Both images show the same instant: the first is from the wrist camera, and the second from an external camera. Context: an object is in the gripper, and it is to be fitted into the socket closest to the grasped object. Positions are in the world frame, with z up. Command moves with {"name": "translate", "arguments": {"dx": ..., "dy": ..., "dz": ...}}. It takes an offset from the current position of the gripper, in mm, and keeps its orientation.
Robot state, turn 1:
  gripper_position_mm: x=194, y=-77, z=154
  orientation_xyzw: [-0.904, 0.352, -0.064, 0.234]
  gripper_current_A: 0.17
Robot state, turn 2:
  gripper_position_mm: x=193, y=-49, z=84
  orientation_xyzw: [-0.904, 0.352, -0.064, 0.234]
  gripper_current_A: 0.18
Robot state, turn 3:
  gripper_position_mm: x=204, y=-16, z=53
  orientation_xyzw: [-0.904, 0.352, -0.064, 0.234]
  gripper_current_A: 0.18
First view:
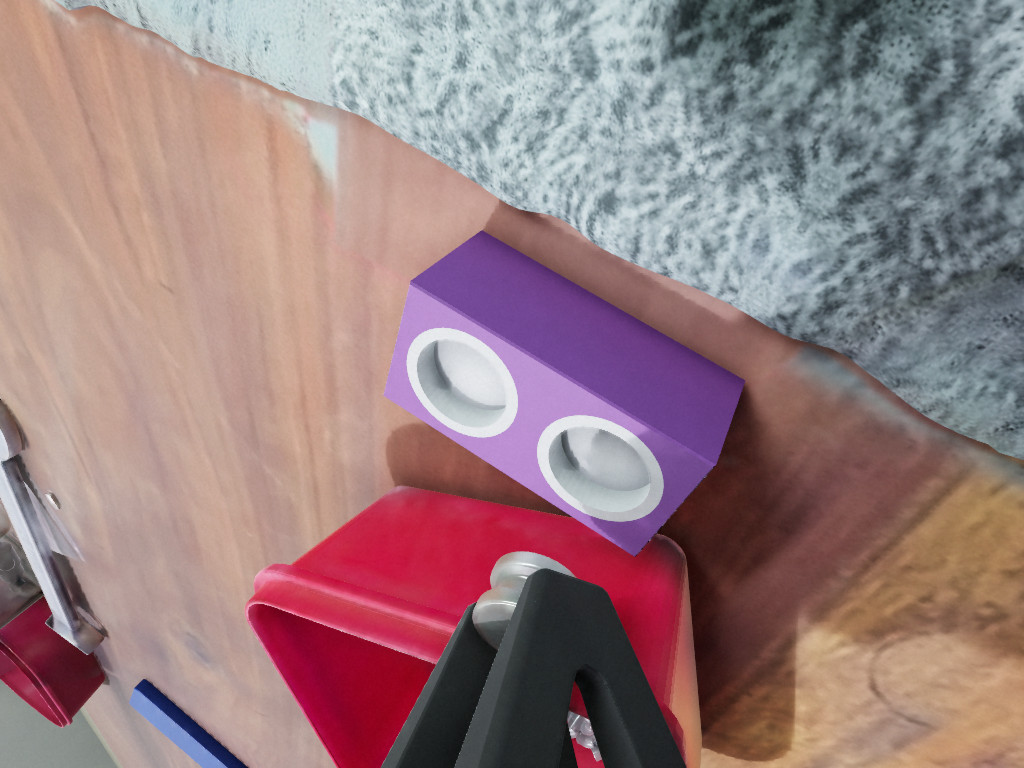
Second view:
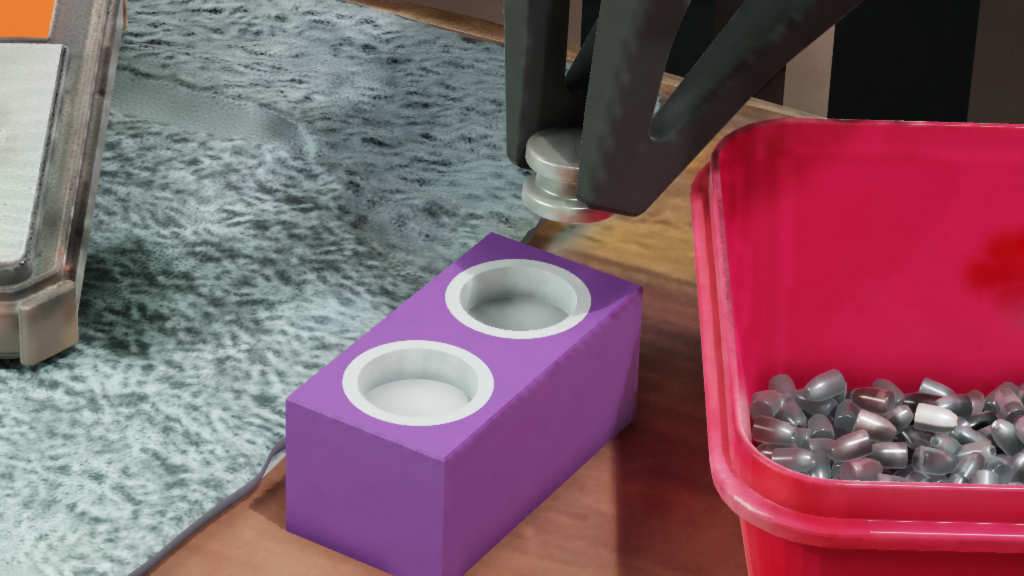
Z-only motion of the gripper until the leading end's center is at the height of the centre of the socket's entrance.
{"name": "translate", "arguments": {"dx": 0, "dy": 0, "dz": -22}}
